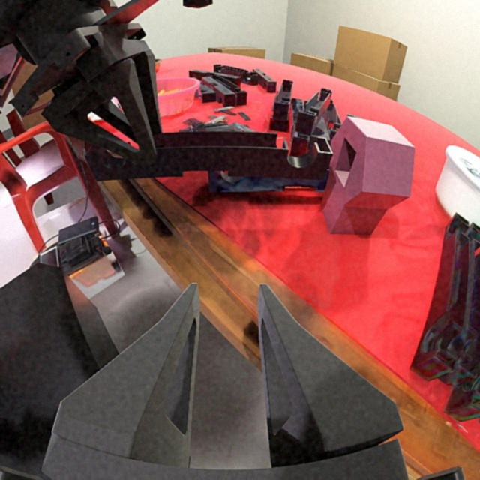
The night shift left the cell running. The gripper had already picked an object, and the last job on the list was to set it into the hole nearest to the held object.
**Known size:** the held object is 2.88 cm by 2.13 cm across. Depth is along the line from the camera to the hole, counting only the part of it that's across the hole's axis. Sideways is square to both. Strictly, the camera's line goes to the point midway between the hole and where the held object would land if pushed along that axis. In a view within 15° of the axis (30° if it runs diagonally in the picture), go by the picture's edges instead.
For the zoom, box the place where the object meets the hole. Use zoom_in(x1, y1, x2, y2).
zoom_in(190, 50, 380, 240)
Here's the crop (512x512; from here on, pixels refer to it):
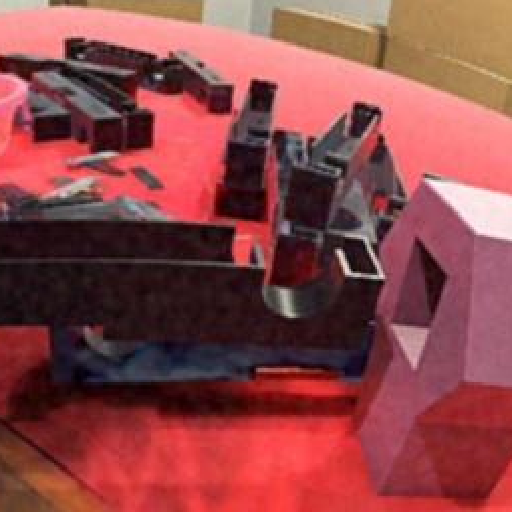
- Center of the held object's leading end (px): (362, 294)
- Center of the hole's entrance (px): (416, 302)
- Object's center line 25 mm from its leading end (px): (284, 287)
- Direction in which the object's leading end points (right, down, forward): [1.00, 0.01, 0.05]
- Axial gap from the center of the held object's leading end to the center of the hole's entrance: 14 mm
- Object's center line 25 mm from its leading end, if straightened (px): (284, 287)
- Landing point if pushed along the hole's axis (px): (404, 298)

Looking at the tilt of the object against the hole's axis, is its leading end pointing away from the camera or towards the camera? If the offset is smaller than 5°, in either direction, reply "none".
none

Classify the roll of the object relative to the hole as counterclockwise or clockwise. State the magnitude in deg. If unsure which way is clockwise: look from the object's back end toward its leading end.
9° clockwise

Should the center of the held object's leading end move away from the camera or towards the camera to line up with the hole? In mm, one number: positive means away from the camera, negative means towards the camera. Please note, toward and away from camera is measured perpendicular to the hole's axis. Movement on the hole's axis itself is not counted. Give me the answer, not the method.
-9

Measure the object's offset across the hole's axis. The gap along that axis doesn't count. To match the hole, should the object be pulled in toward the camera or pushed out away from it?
Pulled in

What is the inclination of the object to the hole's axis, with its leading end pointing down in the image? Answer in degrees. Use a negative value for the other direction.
0
